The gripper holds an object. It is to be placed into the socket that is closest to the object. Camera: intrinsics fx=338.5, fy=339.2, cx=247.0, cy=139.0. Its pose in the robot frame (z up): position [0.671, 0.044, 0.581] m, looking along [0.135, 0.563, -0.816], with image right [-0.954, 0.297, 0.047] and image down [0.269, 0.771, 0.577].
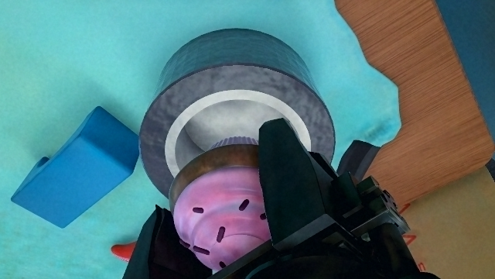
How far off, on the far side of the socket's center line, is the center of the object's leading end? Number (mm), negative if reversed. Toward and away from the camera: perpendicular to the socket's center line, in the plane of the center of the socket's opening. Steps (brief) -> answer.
Leading end at (239, 164), socket at (238, 155)
Gap along the axis ≈ 2.9 mm
Pushed straight in, it lands at (239, 160)
Its miss has a component of 5.0 px further from the camera
Scale that way ≈ 1.83 px/mm
Offset = 5.0 / 1.83 = 2.7 mm
Answer: 2.7
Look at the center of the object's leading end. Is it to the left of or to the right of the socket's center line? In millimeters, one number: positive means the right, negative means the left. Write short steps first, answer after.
Leading end at (239, 164), socket at (238, 155)
Gap along the axis ≈ 2.9 mm
Pushed straight in, it lands at (239, 160)
Its miss has a component of 0.5 px to the right
Scale that way ≈ 2.33 px/mm
Offset = 0.5 / 2.33 = 0.2 mm
Answer: 0.2
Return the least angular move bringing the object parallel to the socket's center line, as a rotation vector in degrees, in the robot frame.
[-2, 0, 0]
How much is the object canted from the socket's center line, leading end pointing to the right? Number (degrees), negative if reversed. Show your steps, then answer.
Leading end at (239, 164)
30 mm back along its center line: (240, 217)
If it were straight, that would be at (241, 219)
The difference has a component of 1.3 px to the left
At about 2.84 px/mm, that's 1.3 / 2.84 = 0.5 mm
Its tail end leans asin(0.5 / 30) = 1° that way, so its leading end points to the right
Answer: 1
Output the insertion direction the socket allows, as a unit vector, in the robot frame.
[0.00, 0.00, -1.00]
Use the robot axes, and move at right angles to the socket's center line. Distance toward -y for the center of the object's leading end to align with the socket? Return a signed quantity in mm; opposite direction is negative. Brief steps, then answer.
Move to the right ≈ -0.2 mm, along [-0.96, 0.28, 0.00]
Move further from the camera ≈ -2.8 mm, along [0.28, 0.96, 0.00]
y: -0.2 × 0.28 + -2.8 × 0.96 = -2.7 mm
Answer: 2.7
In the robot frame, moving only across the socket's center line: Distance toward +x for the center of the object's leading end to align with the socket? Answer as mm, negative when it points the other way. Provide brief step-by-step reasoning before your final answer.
Move to the right ≈ -0.2 mm, along [-0.96, 0.28, 0.00]
Move further from the camera ≈ -2.8 mm, along [0.28, 0.96, 0.00]
x: -0.2 × -0.96 + -2.8 × 0.28 = -0.6 mm
Answer: -0.6
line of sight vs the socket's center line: 38°
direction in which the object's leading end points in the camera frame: [-0.03, -0.56, 0.83]
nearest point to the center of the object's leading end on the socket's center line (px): (238, 159)
